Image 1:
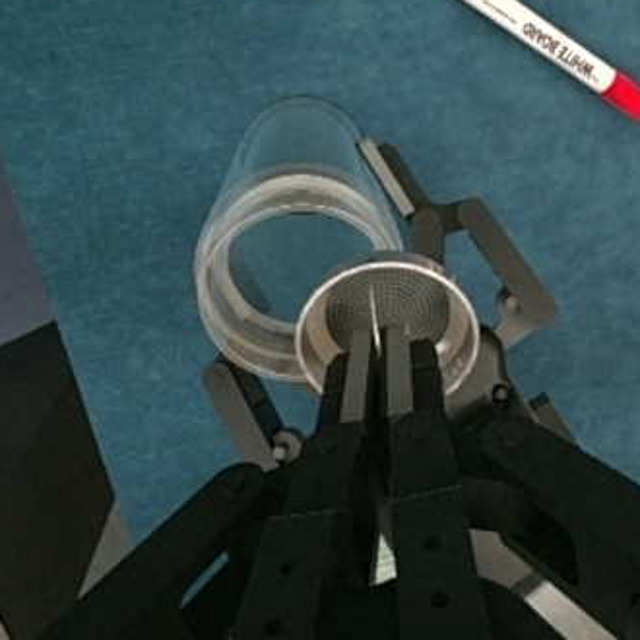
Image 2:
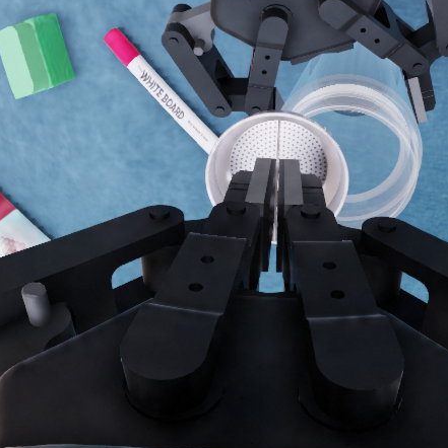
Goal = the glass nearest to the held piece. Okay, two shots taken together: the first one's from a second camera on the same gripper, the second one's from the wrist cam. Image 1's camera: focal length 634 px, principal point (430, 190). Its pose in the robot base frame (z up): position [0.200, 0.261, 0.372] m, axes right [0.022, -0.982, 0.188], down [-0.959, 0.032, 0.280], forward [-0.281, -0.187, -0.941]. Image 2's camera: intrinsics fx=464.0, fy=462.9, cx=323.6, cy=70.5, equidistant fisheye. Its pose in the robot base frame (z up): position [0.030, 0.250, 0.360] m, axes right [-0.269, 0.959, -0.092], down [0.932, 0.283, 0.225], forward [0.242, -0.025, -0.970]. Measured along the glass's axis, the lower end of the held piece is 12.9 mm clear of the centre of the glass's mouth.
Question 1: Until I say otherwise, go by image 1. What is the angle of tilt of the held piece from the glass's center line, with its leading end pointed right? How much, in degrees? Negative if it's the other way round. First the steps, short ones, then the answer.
Leading end at (388, 313)
10 mm back along its center line: (388, 333)
If it were straight, that would be at (392, 330)
The difference has a component of 4.6 px left
At about 3.53 px/mm, that's 4.6 / 3.53 = 1.3 mm
Its back end leans asin(1.3 / 10) = 7° that way, so its leading end points right
Final answer: 7

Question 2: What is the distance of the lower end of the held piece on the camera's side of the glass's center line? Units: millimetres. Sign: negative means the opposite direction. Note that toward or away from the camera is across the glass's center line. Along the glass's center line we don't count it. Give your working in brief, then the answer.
Image 1: leading end at (388, 313), glass at (302, 296)
Image 2: leading end at (278, 167), glass at (342, 174)
Let g be the gap along the axis, d the offset away from image 1's camera, and s the offset to the right in image 1
s ≈ 24.8 mm
In image 1 it looks 5.9 mm out along the axis: 0.43 g + 0.89 d - 0.13 s = 5.9
In image 2 it looks 0.6 mm out along the axis: 0.44 g - 0.9 d - 0.06 s = 0.6
Solving: g = 12.9 mm, d = 4.0 mm
Final answer: -4.0

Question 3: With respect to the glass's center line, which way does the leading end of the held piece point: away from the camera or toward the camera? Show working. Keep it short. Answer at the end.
Leading end at (388, 313)
10 mm back along its center line: (388, 333)
If it were straight, that would be at (392, 330)
The difference has a component of 3.0 px away from the camera
At about 3.13 px/mm, that's 3.0 / 3.13 = 1.0 mm
Its back end leans asin(1.0 / 10) = 6° that way, so its leading end points toward the camera
Final answer: Toward
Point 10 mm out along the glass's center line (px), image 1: (302, 311)
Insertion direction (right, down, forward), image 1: [-0.19, -0.28, 0.94]
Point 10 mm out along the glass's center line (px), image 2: (341, 185)
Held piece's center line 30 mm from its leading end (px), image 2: (274, 200)
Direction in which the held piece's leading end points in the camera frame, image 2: [-0.05, -0.16, 0.99]
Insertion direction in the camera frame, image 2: [0.09, -0.23, 0.97]
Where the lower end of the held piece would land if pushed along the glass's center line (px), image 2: (284, 154)
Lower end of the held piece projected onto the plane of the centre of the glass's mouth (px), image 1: (382, 294)

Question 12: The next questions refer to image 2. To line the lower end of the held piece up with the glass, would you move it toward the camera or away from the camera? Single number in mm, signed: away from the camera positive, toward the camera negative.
1.9

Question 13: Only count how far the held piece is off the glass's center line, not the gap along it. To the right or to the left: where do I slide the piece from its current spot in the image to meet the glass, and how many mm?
To the right, 25.1 mm
